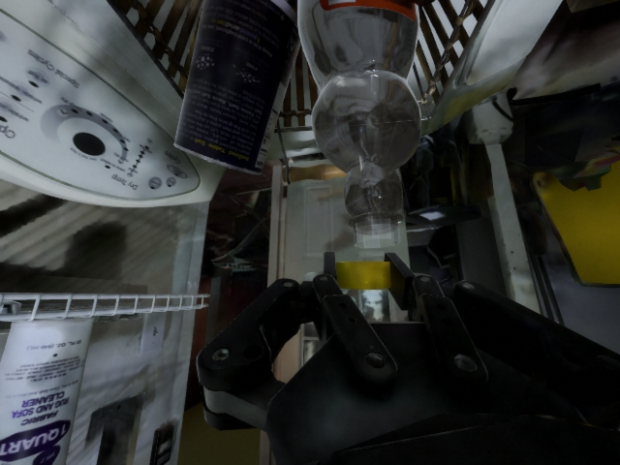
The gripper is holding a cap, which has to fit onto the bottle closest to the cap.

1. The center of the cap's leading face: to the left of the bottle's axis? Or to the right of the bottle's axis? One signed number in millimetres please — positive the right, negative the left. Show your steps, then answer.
Leading end at (362, 262), bottle at (376, 244)
Gap along the axis ≈ 10.7 mm
Pushed straight on, it lands at (361, 246)
Its miss has a component of 15.6 px to the left
Scale that way ≈ 1.58 px/mm
Offset = 15.6 / 1.58 = 9.9 mm
So: -9.9
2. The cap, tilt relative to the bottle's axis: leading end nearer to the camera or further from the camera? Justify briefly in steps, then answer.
If it were straight, the cap would be seen about 82° from end-on
It's seen about 88° from end-on
Its rear end leans 88 - 82 = 6° further from the camera, so its leading end points nearer to the camera
So: Nearer
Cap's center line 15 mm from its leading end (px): (363, 285)
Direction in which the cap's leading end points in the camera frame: [0.00, -0.99, 0.16]
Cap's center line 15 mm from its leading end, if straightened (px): (363, 285)
